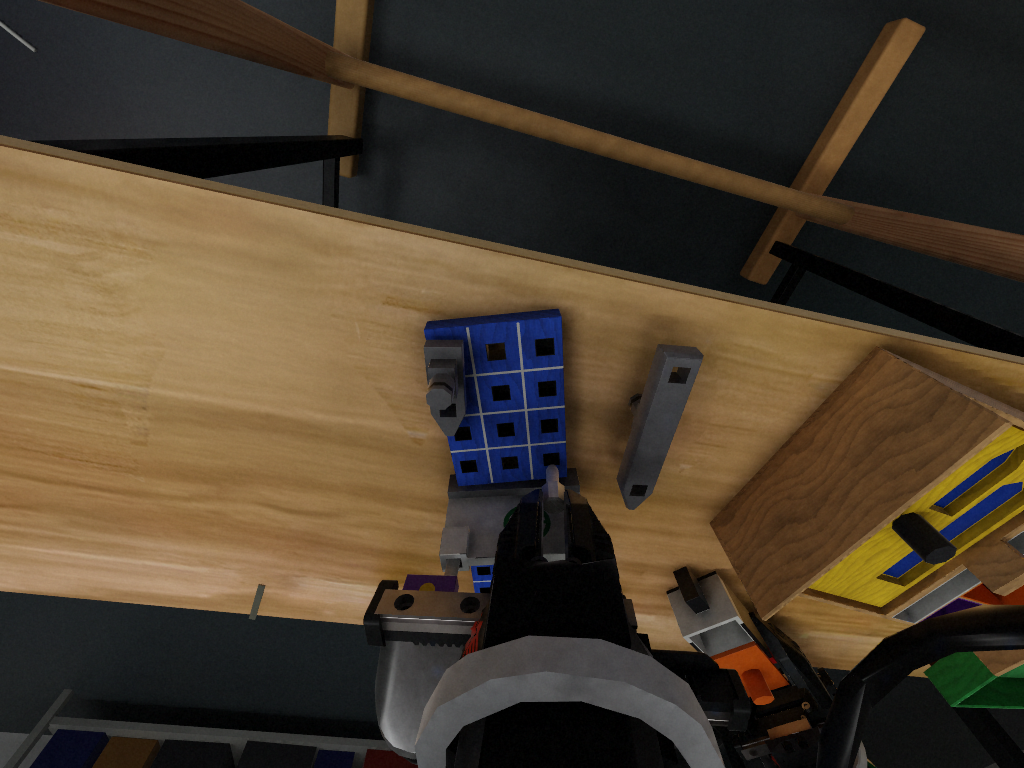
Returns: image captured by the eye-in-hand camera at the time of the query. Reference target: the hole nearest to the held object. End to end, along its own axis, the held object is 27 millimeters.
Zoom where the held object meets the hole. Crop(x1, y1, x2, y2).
crop(490, 420, 590, 520)
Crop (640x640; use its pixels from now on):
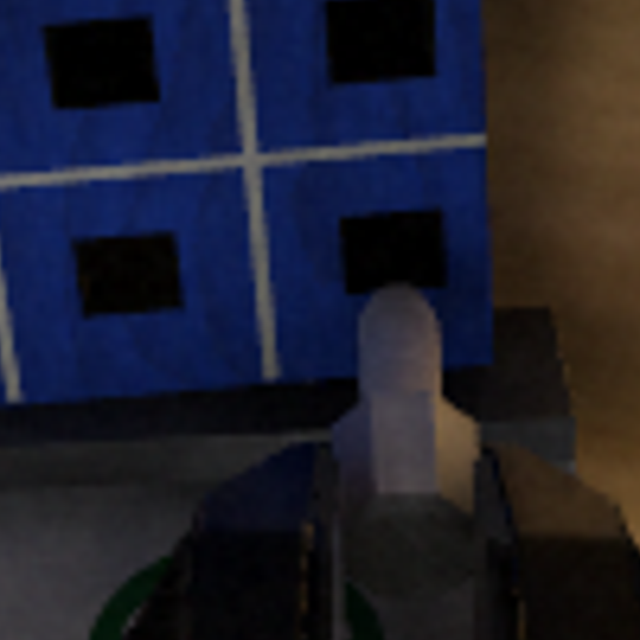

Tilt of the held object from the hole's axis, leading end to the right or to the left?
Right

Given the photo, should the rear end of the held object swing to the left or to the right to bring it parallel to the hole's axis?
Right

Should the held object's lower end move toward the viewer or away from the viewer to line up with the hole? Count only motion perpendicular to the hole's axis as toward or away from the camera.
Toward

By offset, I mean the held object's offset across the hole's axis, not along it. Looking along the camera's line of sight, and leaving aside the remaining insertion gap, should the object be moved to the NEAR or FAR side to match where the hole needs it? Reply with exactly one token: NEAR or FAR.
NEAR

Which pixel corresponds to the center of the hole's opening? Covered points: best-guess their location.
[393, 251]

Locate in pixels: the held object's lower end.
[396, 299]

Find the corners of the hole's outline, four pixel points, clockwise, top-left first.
[343, 219], [439, 211], [442, 283], [348, 291]

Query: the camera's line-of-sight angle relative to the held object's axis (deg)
43°

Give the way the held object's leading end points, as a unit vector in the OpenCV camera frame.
[0.05, -0.53, 0.85]

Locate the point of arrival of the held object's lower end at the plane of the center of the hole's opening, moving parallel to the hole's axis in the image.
[392, 274]

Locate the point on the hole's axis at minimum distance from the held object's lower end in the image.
[397, 276]
